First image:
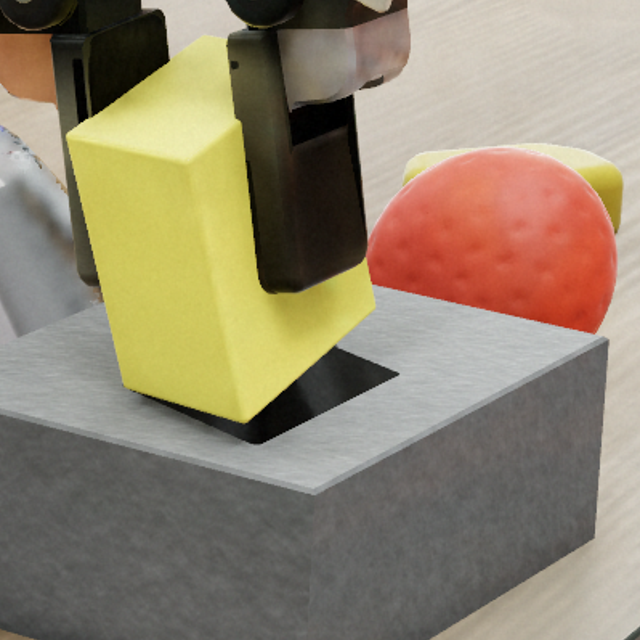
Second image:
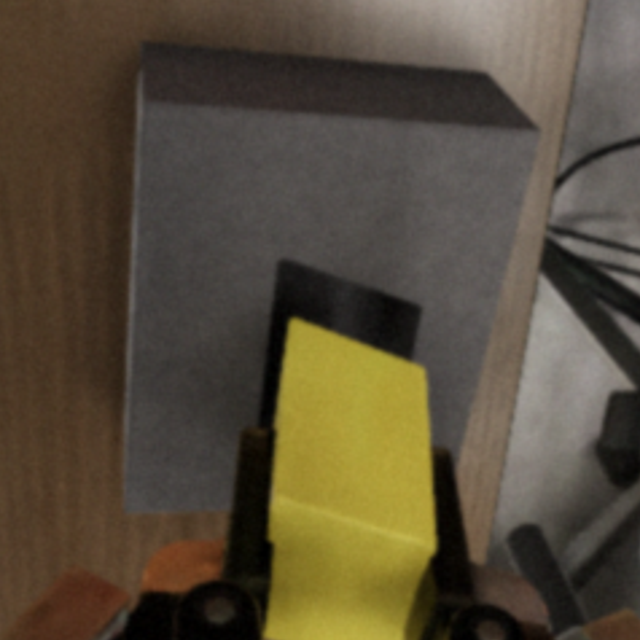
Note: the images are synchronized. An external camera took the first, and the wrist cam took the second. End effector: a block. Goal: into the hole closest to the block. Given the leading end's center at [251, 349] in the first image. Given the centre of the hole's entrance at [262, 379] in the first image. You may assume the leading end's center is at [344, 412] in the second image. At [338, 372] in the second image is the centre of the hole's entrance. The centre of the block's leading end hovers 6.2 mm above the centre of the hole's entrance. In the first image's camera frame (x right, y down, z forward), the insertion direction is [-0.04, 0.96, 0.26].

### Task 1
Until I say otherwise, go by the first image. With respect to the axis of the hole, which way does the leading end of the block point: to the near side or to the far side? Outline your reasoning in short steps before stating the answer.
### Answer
If it were straight, the block would be seen about 72° from end-on
It's seen about 68° from end-on
Its back end leans 72 - 68 = 4° to the near side, so its leading end points to the far side
=> Far side
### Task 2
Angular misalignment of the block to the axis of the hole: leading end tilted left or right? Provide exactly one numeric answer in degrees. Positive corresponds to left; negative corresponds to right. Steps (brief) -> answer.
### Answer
Leading end at [251, 349]
30 mm back along its center line: [210, 160]
If it were straight, that would be at [261, 151]
The difference has a component of 50.8 px left
At about 6.92 px/mm, that's 50.8 / 6.92 = 7.3 mm
Its back end leans asin(7.3 / 30) = 14° that way, so its leading end points right
=> -14
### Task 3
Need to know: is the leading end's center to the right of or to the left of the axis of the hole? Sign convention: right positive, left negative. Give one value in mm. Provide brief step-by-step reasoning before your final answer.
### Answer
Leading end at [251, 349], hole at [262, 379]
Gap along the axis ≈ 6.2 mm
Pushed straight in, it lands at [249, 389]
Its miss has a component of 12.4 px left
Scale that way ≈ 6.78 px/mm
Offset = 12.4 / 6.78 = 1.8 mm
=> -1.8
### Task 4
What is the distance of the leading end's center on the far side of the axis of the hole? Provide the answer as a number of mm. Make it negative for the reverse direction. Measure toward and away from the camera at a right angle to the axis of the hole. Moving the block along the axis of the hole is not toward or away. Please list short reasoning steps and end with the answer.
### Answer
The first image: leading end at [251, 349], hole at [262, 379]
The second image: leading end at [344, 412], hole at [338, 372]
Let g be the gap along the axis, d the offset away from the first image's camera, and s the offset to the right in the first image
s ≈ -1.8 mm
In the first image it looks 4.3 mm out along the axis: 0.95 g + 0.32 d = 4.3
In the second image it looks 7.8 mm out along the axis: 0.6 g - 0.79 d - 0.13 s = 7.8
Solving: g = 6.2 mm, d = -4.9 mm
=> -4.9
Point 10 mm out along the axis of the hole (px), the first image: [265, 315]
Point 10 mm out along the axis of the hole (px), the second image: [347, 403]
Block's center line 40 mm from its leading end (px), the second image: [340, 593]
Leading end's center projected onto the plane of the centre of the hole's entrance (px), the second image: [339, 393]
